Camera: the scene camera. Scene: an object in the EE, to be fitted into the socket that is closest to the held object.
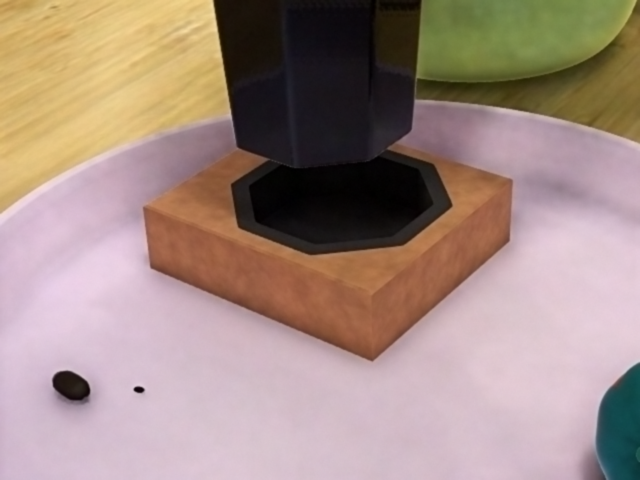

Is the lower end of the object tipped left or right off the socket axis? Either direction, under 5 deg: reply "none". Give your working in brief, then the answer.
Lower end at (320, 124)
30 mm back along its center line: (316, 28)
If it were straight, that would be at (316, 28)
The difference has a component of 0.5 px left
At about 3.58 px/mm, that's 0.5 / 3.58 = 0.1 mm
Its back end leans asin(0.1 / 30) = 0° that way
=> none
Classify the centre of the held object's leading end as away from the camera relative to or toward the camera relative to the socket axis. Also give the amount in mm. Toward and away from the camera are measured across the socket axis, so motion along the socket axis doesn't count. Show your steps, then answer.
Lower end at (320, 124), socket at (339, 194)
Gap along the axis ≈ 26.4 mm
Pushed straight in, it lands at (323, 202)
Its miss has a component of 7.3 px toward the camera
Scale that way ≈ 1.65 px/mm
Offset = 7.3 / 1.65 = 4.4 mm
=> 4.4 mm toward
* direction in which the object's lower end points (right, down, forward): [0.04, 0.84, 0.54]
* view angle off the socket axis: 60 deg
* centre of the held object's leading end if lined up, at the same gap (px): (337, 117)
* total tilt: 1 deg
